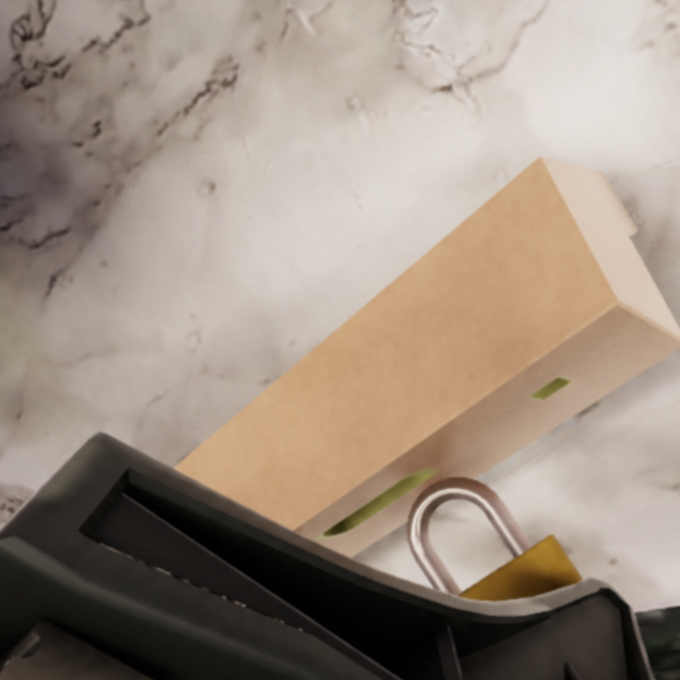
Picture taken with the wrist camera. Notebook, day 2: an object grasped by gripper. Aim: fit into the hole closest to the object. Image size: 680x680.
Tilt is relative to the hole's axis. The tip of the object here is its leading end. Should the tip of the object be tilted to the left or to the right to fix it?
The tip should be tilted to the right.
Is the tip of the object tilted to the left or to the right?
The tip is tilted to the left.
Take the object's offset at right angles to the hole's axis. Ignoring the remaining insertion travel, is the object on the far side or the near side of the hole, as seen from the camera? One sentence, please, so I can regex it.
It is on the far side.
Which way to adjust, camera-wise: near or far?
Near.
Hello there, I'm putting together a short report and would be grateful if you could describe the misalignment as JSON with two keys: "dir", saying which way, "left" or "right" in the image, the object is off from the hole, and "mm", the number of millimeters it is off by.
{"dir": "right", "mm": 12}
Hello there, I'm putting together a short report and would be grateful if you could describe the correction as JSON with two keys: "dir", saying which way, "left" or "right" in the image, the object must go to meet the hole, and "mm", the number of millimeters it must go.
{"dir": "left", "mm": 12}
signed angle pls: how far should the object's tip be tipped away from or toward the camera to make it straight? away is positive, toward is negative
+6°
